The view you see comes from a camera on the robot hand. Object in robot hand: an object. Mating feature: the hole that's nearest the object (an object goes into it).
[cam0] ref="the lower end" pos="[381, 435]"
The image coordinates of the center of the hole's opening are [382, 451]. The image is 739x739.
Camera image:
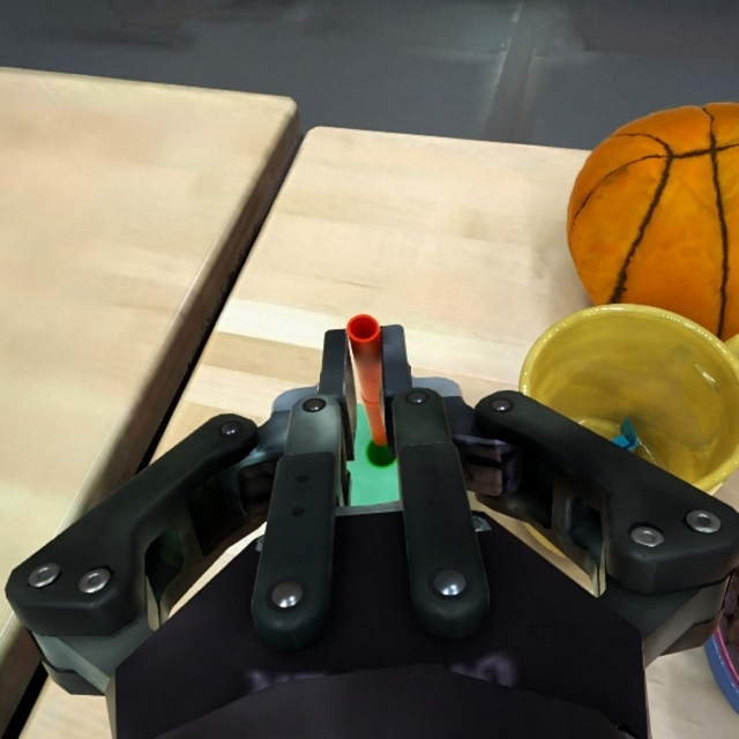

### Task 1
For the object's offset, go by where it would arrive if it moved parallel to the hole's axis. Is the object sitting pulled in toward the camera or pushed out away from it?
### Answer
Pushed out away from the camera, 7.4 mm.

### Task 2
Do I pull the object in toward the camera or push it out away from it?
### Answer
Pull it in toward the camera, 7.4 mm.

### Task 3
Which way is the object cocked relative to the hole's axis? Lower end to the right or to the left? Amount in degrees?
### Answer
1° left

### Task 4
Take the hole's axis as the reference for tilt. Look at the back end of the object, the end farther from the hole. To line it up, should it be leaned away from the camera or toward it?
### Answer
Away

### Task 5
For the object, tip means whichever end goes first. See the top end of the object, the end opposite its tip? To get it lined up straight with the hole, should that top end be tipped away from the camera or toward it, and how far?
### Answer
Away from the camera, 15 degrees.

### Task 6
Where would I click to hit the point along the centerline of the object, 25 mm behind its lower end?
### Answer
[379, 424]

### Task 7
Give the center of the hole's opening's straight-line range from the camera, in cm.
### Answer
32.2 cm

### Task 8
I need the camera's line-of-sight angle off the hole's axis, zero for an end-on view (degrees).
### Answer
25

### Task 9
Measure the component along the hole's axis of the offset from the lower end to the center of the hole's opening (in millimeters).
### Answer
2.4

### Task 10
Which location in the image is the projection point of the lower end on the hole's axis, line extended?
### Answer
[382, 449]

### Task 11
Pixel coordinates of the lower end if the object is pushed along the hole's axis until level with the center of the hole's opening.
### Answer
[381, 437]
